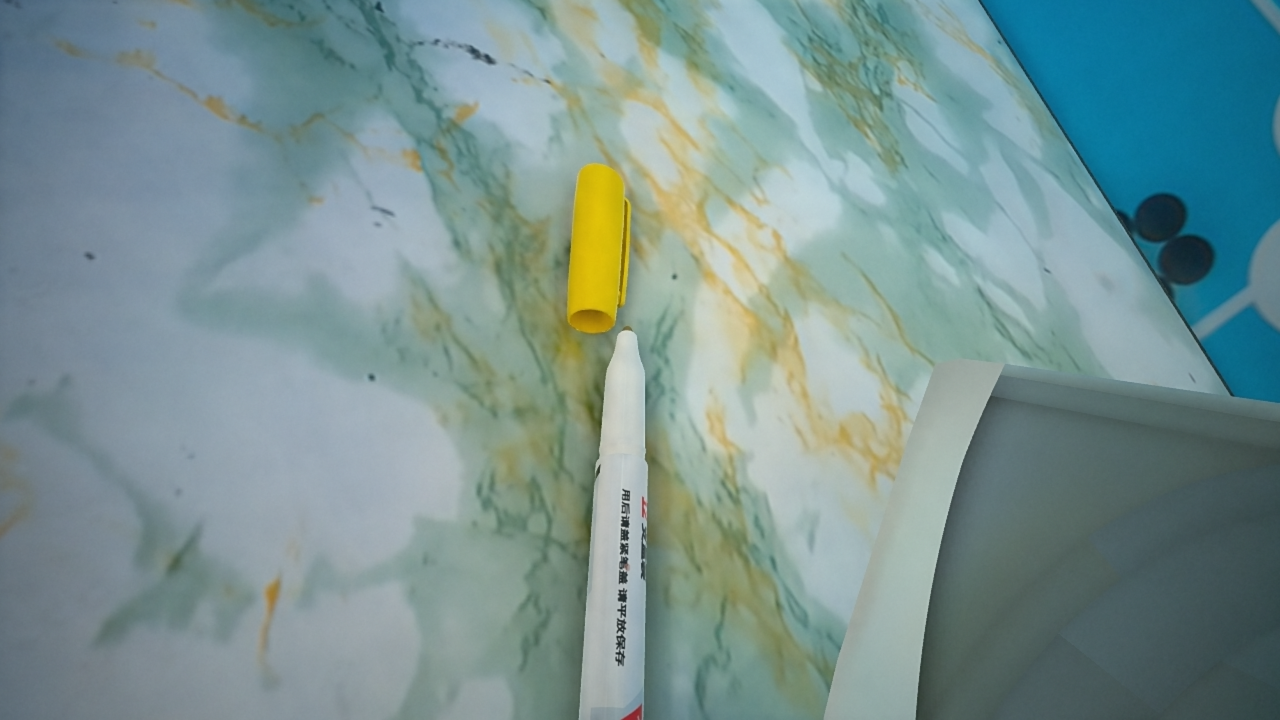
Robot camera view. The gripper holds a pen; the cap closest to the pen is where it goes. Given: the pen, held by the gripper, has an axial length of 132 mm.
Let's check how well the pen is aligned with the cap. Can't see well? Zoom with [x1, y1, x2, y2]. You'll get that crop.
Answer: [550, 270, 740, 460]
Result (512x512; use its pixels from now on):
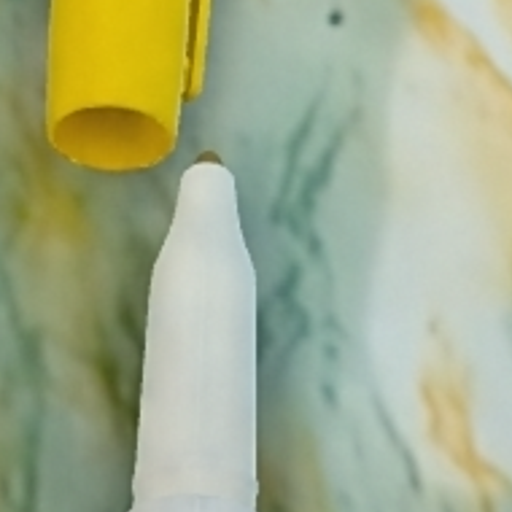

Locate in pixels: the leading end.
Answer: [209, 151]

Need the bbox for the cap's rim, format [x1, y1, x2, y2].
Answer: [54, 107, 168, 168]

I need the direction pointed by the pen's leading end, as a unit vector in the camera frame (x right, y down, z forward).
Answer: [0.02, -0.84, 0.55]

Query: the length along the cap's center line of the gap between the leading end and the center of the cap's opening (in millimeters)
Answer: 2.3 mm

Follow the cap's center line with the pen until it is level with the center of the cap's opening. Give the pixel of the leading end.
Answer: [210, 128]

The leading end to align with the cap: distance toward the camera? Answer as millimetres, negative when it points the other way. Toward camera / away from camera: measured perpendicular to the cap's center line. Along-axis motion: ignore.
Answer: -2.5

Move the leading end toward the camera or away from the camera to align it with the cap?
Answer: Away

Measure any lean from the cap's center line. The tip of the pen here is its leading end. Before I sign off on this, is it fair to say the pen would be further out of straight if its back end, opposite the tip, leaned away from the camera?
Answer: No

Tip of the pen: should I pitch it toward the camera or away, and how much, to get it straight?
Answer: Toward, 3.4°

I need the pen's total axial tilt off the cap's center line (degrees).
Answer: 3.4°
